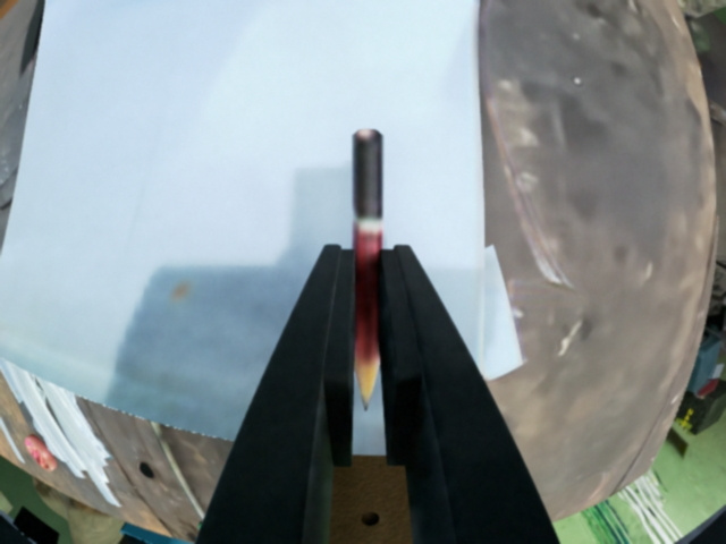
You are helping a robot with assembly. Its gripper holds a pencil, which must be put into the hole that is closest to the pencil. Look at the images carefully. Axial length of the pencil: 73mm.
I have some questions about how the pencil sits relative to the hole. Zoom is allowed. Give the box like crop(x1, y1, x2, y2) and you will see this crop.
crop(230, 284, 490, 544)
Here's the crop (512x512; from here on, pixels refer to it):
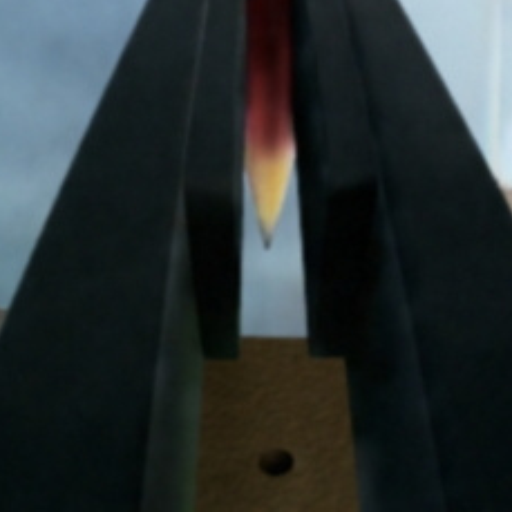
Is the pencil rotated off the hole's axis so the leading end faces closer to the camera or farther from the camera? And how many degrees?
0 degrees
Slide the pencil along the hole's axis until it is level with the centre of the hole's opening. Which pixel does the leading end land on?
(287, 454)
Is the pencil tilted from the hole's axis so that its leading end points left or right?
Left
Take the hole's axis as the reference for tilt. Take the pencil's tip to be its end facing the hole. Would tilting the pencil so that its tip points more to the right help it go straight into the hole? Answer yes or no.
yes
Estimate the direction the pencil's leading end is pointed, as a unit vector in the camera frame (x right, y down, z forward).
[-0.01, 0.98, 0.21]
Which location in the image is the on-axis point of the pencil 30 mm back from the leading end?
(269, 53)
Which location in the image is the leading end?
(267, 249)
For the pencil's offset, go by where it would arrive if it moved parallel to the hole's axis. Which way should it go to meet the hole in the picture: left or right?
Left
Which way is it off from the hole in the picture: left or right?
Right
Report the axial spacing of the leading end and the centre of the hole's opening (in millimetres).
54 mm
